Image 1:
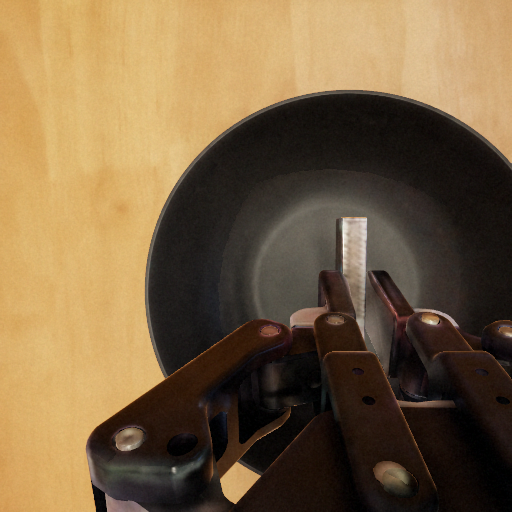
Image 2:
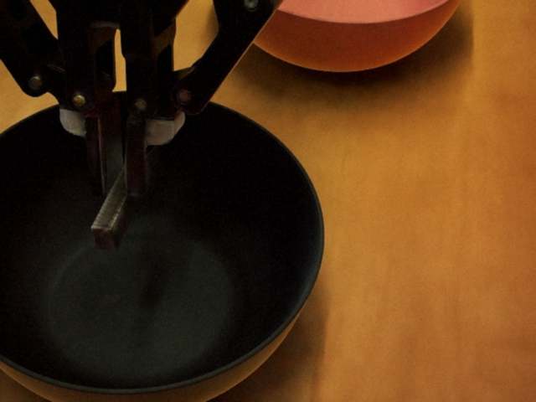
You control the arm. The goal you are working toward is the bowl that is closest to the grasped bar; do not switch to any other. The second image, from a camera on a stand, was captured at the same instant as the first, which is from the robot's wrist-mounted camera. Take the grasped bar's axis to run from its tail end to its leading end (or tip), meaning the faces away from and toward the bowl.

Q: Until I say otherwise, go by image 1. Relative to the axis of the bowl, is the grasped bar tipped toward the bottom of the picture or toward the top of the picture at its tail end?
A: down
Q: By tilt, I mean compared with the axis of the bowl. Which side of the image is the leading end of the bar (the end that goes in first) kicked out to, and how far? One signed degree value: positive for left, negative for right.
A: 7°
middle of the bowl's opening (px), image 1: [341, 290]
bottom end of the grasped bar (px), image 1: [346, 292]
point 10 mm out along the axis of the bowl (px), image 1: [342, 291]
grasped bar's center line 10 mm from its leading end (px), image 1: [351, 295]
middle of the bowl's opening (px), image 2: [133, 222]
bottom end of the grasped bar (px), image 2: [128, 203]
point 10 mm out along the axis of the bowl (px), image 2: [132, 208]
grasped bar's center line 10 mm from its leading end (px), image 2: [125, 186]
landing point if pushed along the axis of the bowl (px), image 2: [130, 221]
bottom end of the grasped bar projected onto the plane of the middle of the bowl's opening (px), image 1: [344, 290]
